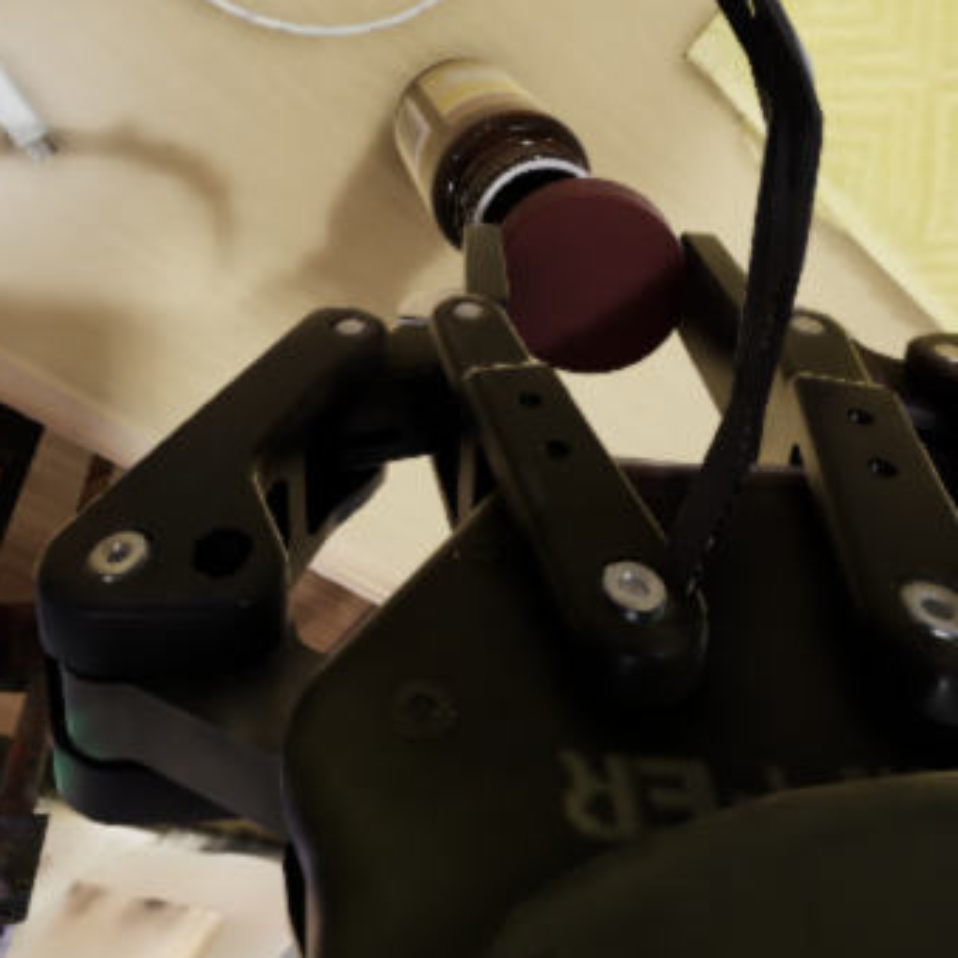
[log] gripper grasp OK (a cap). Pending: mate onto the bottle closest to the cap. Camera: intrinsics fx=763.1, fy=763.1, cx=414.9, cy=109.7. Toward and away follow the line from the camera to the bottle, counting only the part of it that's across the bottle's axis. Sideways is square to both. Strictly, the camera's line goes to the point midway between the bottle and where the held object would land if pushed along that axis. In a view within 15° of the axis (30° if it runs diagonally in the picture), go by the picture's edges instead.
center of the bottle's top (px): (540, 225)
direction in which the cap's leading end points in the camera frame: [0.05, -0.23, 0.97]
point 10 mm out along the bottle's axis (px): (554, 243)
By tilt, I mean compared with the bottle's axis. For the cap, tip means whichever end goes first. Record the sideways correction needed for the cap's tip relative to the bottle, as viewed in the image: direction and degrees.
Left, 8°
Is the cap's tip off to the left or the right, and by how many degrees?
The right, 8°
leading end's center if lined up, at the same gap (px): (582, 278)
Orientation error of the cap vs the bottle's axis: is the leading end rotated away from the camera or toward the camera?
away
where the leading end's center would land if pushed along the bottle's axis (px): (540, 214)
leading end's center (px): (582, 266)
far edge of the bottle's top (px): (576, 270)
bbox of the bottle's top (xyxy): [473, 160, 605, 286]
